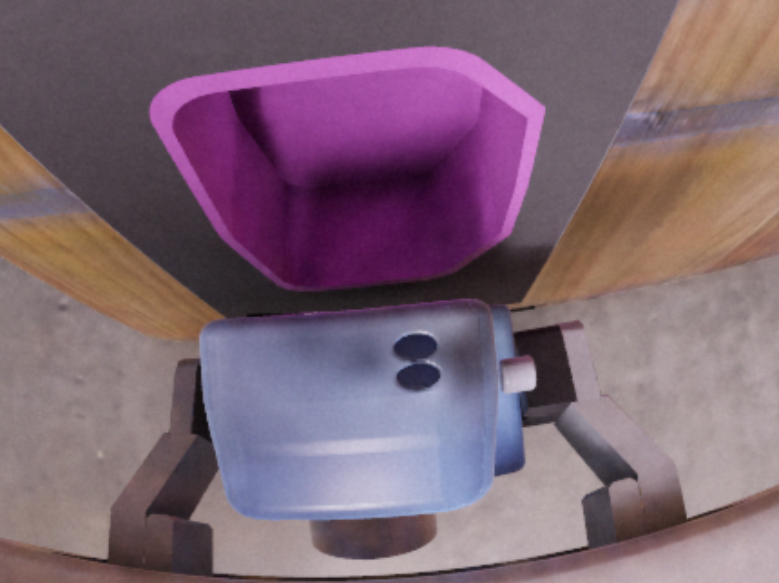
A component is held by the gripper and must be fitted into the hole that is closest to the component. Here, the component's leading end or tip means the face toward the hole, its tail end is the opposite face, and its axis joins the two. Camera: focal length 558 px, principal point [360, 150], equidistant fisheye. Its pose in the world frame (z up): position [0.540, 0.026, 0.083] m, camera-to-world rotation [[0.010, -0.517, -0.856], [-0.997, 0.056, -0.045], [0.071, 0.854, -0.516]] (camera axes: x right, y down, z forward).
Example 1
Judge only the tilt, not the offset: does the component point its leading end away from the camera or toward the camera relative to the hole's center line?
toward
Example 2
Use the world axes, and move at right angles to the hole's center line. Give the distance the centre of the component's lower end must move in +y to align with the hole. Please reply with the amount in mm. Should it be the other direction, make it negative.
+0.7
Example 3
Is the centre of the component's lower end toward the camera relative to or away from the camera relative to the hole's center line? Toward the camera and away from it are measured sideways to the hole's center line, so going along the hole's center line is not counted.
away
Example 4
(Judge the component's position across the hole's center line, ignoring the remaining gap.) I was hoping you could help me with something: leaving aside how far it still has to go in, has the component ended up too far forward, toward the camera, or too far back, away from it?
back
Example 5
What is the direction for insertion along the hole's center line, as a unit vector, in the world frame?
[0.00, 0.00, -1.00]
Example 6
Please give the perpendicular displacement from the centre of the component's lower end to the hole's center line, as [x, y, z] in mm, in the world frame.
[16.0, 0.7, 0.0]
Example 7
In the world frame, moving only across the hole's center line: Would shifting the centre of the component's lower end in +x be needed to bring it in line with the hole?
yes
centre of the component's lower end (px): [374, 312]
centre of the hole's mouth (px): [367, 215]
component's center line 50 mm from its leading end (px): [395, 539]
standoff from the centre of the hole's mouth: 15.1 mm
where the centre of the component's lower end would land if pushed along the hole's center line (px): [368, 245]
